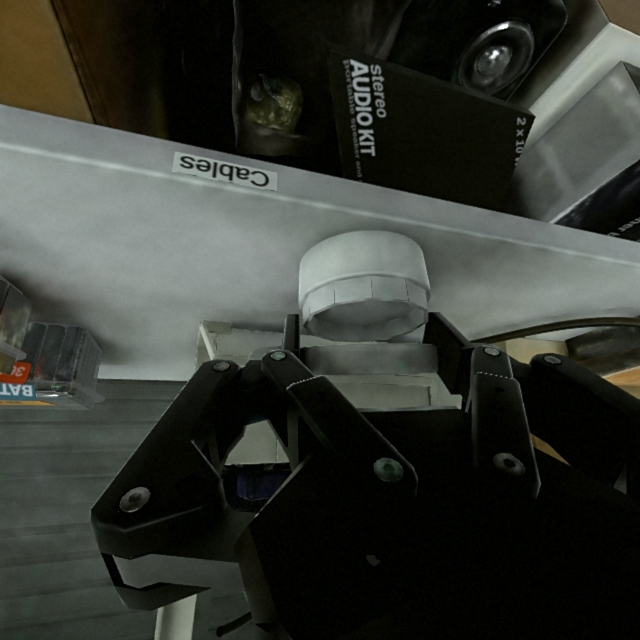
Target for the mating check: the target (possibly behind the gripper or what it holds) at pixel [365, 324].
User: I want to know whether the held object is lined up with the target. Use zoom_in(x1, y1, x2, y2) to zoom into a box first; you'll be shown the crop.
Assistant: zoom_in(270, 210, 480, 420)
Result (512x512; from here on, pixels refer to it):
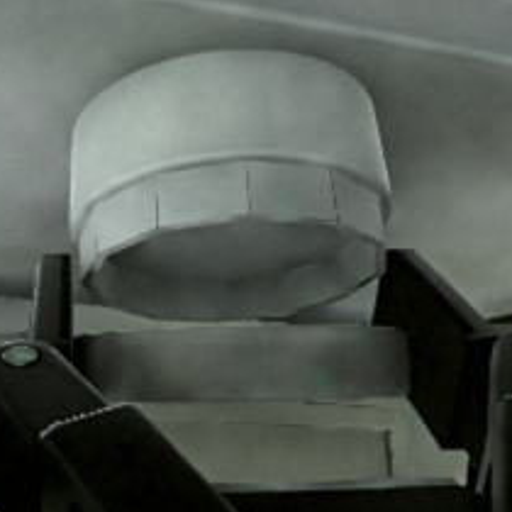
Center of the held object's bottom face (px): (231,333)
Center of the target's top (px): (232,278)
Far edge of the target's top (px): (235,322)
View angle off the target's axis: 70°
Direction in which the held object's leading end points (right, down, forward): [-0.02, -0.99, 0.12]
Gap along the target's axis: 8.9 mm
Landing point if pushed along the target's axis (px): (227,289)
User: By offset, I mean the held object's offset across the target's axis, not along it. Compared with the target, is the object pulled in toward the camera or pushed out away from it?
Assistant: Pushed out
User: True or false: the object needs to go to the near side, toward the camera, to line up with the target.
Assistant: True
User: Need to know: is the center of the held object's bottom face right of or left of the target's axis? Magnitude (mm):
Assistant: 1.1 mm left
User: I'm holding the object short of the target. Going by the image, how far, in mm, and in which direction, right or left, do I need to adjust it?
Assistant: 1.1 mm, right
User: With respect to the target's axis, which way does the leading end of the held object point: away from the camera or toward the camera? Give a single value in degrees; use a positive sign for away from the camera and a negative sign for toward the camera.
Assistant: -14
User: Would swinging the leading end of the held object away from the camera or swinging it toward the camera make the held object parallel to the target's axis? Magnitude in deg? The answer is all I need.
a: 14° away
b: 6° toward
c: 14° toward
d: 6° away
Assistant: a
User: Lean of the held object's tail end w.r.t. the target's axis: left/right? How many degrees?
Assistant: 3° left
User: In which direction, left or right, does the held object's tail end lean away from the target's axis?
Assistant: Left
